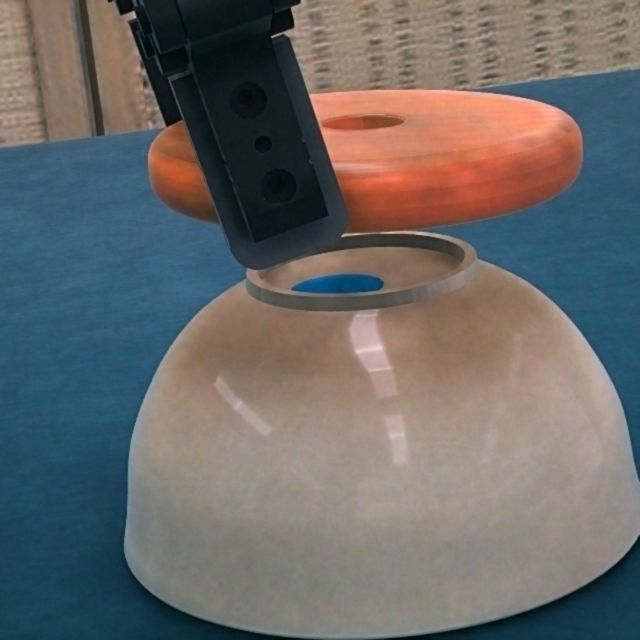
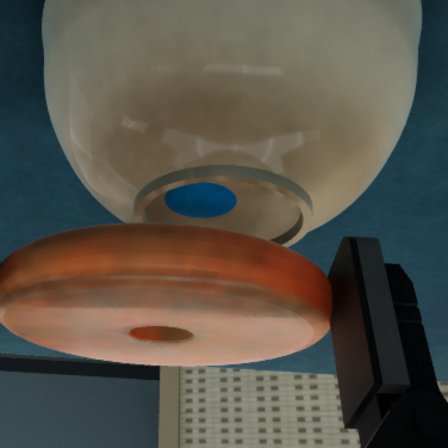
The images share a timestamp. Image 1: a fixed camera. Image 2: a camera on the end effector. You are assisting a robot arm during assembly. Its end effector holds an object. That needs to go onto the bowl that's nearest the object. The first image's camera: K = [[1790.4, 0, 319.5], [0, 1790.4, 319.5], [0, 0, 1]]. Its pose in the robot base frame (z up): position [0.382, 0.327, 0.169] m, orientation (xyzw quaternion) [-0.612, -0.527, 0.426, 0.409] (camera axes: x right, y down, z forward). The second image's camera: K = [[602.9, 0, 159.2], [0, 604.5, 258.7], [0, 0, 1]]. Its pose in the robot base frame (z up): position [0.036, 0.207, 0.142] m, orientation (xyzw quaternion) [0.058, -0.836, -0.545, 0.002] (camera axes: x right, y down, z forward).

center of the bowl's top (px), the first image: (360, 261)
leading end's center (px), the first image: (366, 187)
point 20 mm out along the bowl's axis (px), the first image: (353, 172)
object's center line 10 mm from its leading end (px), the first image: (364, 140)
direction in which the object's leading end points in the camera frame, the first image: [0.05, 0.96, 0.28]
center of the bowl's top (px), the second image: (221, 223)
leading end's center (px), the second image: (163, 285)
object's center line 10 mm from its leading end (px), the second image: (161, 321)
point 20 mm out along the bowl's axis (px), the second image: (220, 288)
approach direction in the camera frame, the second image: [0.06, -0.91, 0.41]
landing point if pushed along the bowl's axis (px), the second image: (167, 219)
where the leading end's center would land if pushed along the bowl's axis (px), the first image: (373, 280)
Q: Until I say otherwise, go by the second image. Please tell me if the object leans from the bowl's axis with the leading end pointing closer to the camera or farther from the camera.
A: closer
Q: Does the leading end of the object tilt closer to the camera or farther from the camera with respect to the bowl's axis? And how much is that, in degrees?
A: 3 deg closer
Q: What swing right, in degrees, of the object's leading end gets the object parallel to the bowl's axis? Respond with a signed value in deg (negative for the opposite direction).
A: +1
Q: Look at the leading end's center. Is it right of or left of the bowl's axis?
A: left
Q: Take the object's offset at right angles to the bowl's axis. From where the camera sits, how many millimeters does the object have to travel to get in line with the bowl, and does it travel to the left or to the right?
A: 15.4 mm, to the right
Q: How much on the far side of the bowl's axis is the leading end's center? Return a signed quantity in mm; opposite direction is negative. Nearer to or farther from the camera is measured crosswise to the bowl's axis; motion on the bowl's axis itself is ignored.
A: -0.9
